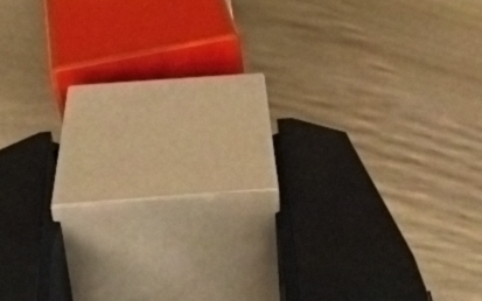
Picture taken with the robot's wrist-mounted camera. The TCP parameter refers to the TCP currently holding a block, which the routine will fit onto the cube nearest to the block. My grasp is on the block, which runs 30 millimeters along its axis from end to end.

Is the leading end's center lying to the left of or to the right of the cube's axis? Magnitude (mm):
1.4 mm right
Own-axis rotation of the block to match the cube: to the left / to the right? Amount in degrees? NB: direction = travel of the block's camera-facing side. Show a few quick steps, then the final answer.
Across its leading end, its midline runs from (81, 166) to (267, 152)
Matched to the cube, that would run from (82, 171) to (267, 147)
So it's rolled about 4° to the right
=> 4° left
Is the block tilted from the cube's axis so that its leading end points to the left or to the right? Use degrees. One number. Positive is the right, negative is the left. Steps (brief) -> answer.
Leading end at (175, 159)
30 mm back along its center line: (175, 285)
If it were straight, that would be at (201, 282)
The difference has a component of 26.5 px to the left
At about 7.47 px/mm, that's 26.5 / 7.47 = 3.5 mm
Its tail end leans asin(3.5 / 30) = 7° that way, so its leading end points to the right
=> 7
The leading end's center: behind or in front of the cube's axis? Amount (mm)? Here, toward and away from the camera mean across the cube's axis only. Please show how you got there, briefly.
Leading end at (175, 159), cube at (159, 129)
Gap along the axis ≈ 6.2 mm
Pushed straight on, it lands at (170, 138)
Its miss has a component of 10.4 px away from the viewer
Scale that way ≈ 5.24 px/mm
Offset = 10.4 / 5.24 = 2.0 mm
=> 2.0 mm behind
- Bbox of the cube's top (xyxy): [46, 33, 261, 218]
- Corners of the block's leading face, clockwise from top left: (67, 83), (263, 70), (271, 227), (94, 240)
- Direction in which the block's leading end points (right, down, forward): [-0.09, -0.58, 0.81]
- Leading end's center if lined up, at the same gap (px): (164, 151)
